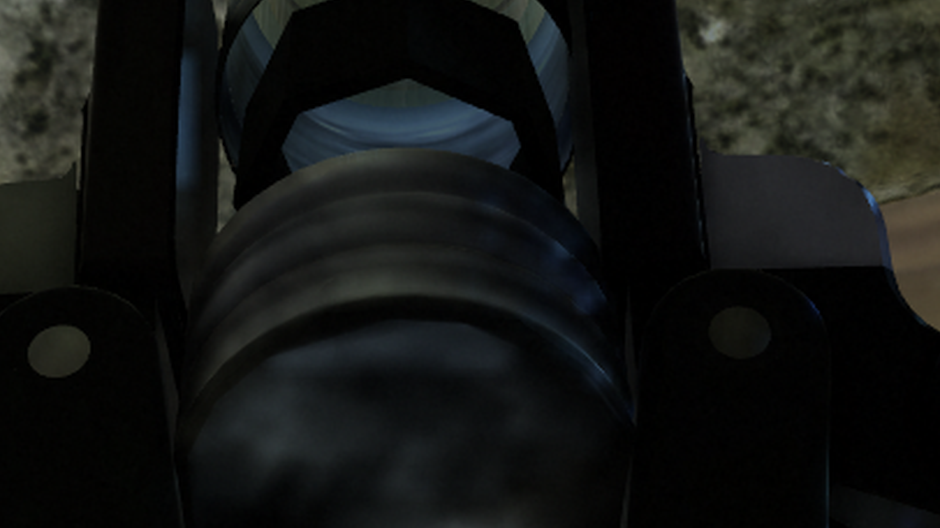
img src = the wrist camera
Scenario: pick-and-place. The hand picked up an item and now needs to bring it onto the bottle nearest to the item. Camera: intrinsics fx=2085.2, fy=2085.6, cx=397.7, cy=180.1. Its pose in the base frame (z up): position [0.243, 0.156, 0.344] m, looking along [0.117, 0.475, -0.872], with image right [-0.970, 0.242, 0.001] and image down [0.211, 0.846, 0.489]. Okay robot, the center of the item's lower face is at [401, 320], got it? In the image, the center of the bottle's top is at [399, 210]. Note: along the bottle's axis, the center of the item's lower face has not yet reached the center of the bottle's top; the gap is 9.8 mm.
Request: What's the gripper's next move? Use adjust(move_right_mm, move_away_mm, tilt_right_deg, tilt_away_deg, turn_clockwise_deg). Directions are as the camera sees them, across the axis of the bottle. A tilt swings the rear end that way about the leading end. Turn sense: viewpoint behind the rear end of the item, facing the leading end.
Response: adjust(-0.1, -3.1, -1, -4, 0)

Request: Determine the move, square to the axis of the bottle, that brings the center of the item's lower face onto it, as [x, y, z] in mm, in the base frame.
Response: [-0.6, -3.0, 0.0]

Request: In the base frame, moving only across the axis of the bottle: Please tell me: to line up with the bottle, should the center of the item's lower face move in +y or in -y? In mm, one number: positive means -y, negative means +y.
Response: 3

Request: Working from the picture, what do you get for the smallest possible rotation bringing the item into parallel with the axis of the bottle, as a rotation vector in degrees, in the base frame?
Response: [4, 0, 0]

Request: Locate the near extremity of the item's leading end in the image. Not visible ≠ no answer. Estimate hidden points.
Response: [401, 140]

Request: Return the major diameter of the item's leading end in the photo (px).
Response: 425 px

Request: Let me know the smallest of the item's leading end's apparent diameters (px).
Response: 338 px

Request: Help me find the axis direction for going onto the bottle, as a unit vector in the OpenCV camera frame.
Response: [0.00, -0.49, 0.87]

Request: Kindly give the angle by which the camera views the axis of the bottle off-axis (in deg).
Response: 30 degrees

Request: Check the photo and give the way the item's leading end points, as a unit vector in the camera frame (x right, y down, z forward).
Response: [-0.02, -0.55, 0.83]

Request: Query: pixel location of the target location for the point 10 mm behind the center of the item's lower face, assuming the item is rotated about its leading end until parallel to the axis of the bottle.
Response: [402, 404]

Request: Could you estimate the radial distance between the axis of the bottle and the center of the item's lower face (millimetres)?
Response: 3 mm
